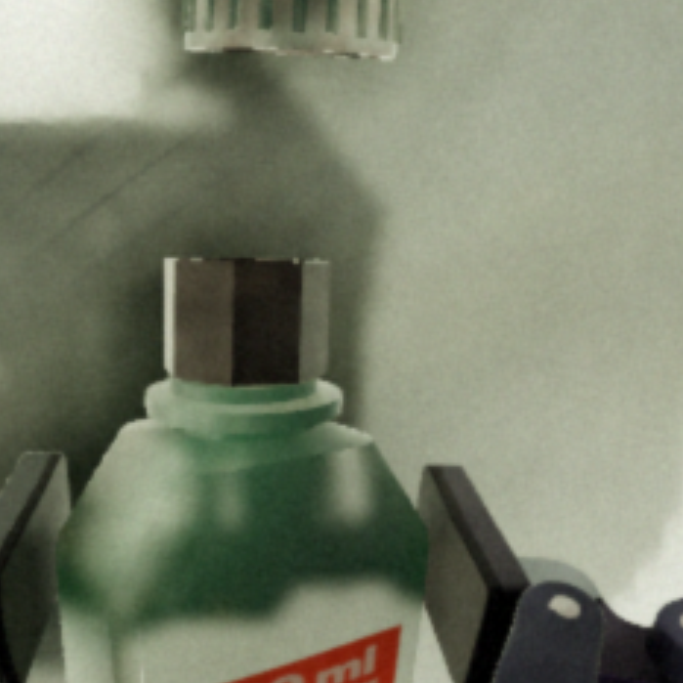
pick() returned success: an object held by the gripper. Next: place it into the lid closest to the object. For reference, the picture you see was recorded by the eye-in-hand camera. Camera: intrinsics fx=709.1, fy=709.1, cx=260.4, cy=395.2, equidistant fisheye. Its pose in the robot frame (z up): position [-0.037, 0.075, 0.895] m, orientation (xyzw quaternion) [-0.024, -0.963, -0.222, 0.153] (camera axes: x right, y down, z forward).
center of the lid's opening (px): [290, 50]
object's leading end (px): [246, 258]
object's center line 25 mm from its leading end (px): [242, 422]
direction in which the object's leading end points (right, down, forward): [0.03, -0.98, -0.20]
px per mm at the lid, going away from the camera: 0.3
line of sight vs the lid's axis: 87.4°
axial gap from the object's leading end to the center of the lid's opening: 31.1 mm
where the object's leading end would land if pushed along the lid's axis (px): [255, 48]
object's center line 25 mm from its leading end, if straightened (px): [240, 408]
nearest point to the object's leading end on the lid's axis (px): [279, 256]
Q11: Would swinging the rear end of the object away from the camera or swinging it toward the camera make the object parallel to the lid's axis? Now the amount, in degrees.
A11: 13.8° away
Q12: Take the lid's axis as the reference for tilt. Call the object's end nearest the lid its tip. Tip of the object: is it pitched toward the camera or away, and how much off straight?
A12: Away, 13.8°
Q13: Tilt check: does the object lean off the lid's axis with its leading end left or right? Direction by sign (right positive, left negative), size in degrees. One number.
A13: -1.3
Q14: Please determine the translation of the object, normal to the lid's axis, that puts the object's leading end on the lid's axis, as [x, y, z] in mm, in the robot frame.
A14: [-5.5, 0.1, -0.8]
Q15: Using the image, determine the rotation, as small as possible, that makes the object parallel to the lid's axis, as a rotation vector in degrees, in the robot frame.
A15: [-14, 0, 3]
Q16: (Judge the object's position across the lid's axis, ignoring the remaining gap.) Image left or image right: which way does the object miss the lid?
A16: Image left
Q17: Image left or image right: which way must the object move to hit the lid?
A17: Image right
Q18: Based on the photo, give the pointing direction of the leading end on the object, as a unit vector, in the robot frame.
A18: [-0.08, -0.97, -0.23]
